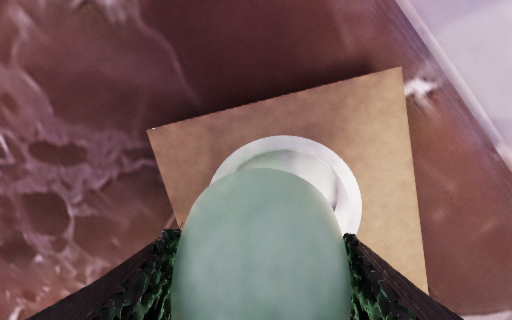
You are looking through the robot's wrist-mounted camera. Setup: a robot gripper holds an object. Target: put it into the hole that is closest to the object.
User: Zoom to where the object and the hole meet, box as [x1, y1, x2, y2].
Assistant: [110, 50, 380, 320]
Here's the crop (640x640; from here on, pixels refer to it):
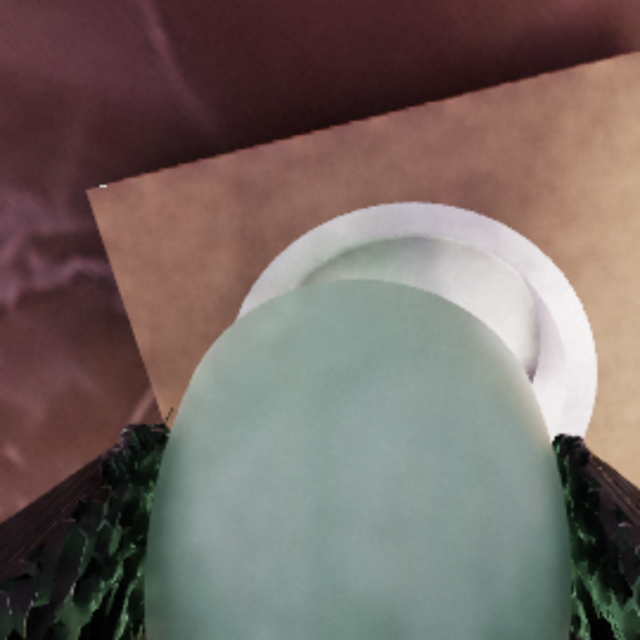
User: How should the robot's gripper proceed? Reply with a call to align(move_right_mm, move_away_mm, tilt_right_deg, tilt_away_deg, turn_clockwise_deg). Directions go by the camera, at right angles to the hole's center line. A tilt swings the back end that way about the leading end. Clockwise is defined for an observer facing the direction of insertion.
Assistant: align(9.9, 1.6, 0, -4, 0)
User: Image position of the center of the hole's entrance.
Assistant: (409, 385)
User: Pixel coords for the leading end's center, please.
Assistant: (359, 449)
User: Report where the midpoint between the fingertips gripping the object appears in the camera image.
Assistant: (358, 464)
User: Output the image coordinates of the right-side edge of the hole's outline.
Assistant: (567, 379)
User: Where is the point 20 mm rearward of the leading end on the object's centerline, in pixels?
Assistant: (357, 533)
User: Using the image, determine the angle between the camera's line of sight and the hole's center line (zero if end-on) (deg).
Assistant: 25°
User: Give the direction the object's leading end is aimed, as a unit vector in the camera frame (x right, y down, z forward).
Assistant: [0.04, -0.30, 0.95]
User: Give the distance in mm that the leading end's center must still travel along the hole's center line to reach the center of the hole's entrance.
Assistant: 27.9 mm
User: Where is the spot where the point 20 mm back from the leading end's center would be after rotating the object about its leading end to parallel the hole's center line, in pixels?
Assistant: (356, 524)
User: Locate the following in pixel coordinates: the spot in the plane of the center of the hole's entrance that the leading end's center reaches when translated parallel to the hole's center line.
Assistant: (361, 380)
